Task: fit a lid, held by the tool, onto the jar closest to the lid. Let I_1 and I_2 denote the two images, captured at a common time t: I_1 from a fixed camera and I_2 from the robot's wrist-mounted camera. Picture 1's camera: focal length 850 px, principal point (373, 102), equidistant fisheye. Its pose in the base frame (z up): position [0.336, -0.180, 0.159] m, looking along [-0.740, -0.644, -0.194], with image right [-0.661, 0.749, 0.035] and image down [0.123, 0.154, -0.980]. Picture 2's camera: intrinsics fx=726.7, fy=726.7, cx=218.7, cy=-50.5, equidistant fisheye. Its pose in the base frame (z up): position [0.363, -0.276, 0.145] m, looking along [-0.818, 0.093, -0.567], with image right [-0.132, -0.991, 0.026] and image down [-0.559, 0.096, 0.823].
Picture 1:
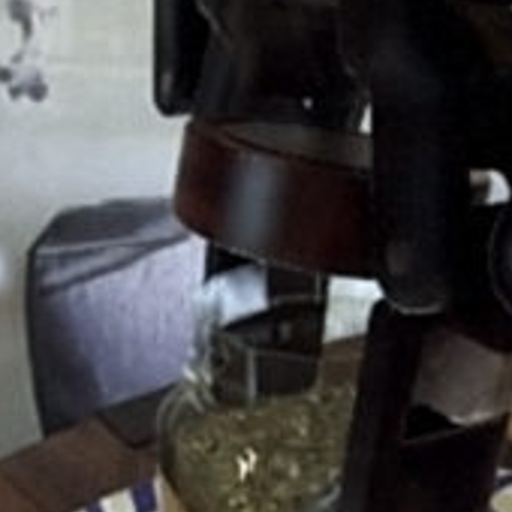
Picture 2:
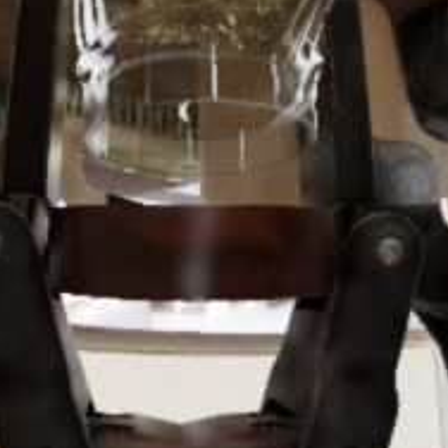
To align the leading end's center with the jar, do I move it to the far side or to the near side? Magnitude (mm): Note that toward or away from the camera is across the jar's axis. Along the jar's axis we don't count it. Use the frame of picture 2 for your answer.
Far side, 0.7 mm

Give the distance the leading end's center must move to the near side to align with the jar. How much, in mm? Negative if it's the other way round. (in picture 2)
-0.7

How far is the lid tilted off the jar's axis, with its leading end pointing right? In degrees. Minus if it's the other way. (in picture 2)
1

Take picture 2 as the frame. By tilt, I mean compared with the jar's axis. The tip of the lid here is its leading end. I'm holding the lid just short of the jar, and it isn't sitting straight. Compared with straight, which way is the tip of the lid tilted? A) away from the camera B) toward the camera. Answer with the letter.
B

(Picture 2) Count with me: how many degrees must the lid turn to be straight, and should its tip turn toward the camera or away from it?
10 degrees, away from the camera.
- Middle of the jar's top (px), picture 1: (319, 301)
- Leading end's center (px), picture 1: (323, 230)
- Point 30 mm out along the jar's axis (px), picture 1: (322, 100)
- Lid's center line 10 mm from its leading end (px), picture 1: (336, 161)
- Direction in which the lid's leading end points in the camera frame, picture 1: [-0.18, 0.98, 0.09]
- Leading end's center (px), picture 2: (191, 214)
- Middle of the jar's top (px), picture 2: (201, 143)
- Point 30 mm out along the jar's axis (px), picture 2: (205, 332)
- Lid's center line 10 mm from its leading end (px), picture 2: (190, 279)
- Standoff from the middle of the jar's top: 11.8 mm
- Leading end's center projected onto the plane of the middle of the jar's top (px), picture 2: (190, 141)
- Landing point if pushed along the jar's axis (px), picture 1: (322, 307)

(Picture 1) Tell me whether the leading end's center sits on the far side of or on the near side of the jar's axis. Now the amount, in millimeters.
Near side, 1.8 mm

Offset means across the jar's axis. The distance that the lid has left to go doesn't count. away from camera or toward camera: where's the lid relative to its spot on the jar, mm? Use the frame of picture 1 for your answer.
toward camera, 1.8 mm
